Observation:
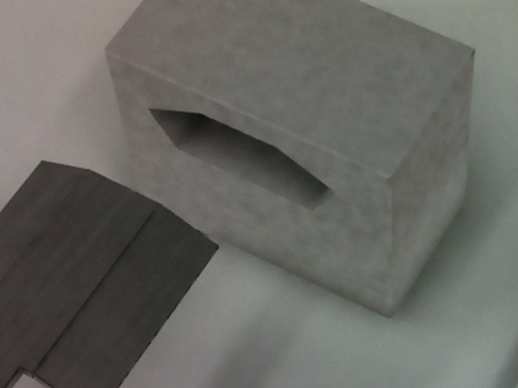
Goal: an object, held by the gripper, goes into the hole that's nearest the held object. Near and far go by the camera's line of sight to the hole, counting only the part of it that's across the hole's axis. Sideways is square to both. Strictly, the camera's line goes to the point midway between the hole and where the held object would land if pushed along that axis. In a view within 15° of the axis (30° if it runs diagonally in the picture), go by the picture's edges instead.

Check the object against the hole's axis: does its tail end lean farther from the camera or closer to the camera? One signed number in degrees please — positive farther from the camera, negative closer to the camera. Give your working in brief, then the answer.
If it were straight, the object would be seen about 66° from end-on
It's seen about 67° from end-on
Its tail end leans 67 - 66 = 1° farther from the camera, so its leading end points closer to the camera
Answer: 1
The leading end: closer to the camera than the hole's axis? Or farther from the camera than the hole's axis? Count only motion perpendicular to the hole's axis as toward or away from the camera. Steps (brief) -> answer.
Leading end at (130, 206), hole at (241, 155)
Gap along the axis ≈ 22.1 mm
Pushed straight in, it lands at (196, 118)
Its miss has a component of 3.4 px closer to the camera
Scale that way ≈ 2.51 px/mm
Offset = 3.4 / 2.51 = 1.4 mm
Answer: closer
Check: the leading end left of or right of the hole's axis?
left
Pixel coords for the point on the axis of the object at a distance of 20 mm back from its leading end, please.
(66, 291)
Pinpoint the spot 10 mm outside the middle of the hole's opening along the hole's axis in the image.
(213, 194)
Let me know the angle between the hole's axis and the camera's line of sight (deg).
62
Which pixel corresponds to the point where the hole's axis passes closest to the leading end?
(177, 244)
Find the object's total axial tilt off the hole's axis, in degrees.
1
